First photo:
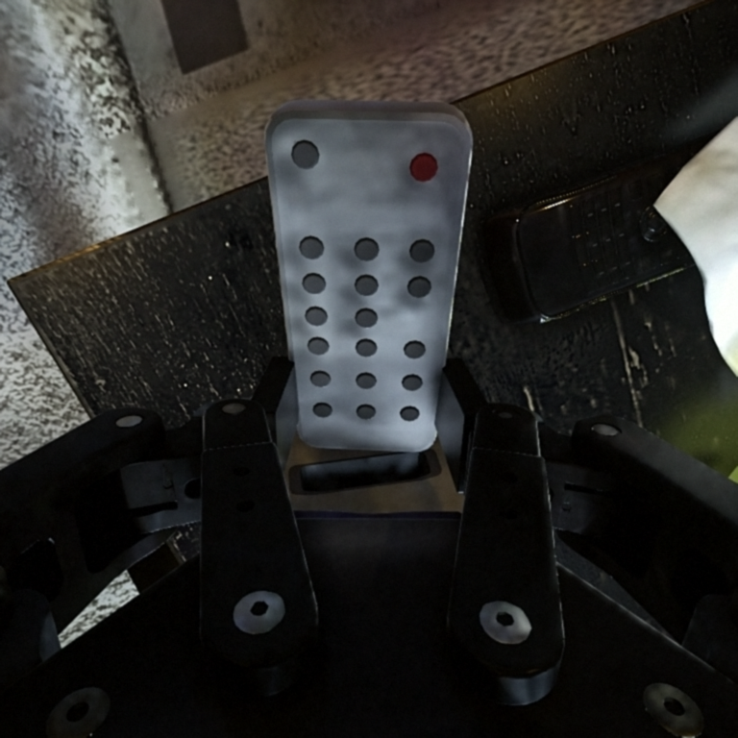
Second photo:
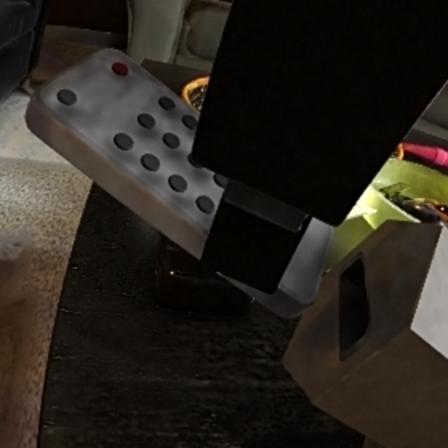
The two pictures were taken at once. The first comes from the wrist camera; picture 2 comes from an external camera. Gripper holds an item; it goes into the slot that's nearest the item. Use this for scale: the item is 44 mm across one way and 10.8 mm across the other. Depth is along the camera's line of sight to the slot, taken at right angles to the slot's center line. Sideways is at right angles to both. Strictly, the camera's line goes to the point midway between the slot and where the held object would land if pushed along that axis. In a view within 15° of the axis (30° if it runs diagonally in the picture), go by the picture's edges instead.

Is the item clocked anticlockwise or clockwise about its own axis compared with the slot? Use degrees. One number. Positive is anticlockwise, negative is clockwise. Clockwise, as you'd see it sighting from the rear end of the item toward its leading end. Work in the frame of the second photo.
-13

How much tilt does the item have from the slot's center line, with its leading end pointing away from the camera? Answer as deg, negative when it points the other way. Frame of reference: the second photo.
-1

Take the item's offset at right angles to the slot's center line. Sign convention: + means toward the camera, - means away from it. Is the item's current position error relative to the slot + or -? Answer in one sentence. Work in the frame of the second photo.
The error is -.

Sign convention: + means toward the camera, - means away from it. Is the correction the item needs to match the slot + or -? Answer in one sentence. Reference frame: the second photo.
The correction is +.

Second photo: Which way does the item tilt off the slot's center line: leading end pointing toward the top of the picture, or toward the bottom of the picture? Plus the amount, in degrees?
1 degree up

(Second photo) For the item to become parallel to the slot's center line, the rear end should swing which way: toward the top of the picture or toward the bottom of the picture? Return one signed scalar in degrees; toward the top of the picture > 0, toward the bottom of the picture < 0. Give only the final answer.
1

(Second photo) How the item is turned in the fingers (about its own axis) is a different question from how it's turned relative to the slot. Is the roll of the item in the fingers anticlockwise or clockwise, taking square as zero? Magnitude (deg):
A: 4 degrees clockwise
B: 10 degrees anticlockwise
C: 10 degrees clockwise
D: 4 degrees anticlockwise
A
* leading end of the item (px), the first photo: [366, 441]
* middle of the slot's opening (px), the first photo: [365, 471]
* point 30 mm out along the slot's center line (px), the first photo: [365, 409]
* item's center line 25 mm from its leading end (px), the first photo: [367, 382]
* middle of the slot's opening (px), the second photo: [353, 299]
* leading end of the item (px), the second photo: [318, 271]
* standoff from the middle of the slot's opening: 15.0 mm
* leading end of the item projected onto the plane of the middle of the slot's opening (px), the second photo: [352, 298]
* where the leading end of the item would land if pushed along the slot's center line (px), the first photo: [366, 470]

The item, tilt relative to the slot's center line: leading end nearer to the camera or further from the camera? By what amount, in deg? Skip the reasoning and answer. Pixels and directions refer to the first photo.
2 degrees nearer

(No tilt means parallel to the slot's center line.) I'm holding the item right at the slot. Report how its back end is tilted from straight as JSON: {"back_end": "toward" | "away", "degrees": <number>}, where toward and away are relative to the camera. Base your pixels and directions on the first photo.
{"back_end": "away", "degrees": 2}

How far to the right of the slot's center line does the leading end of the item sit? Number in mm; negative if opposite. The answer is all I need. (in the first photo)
0.5
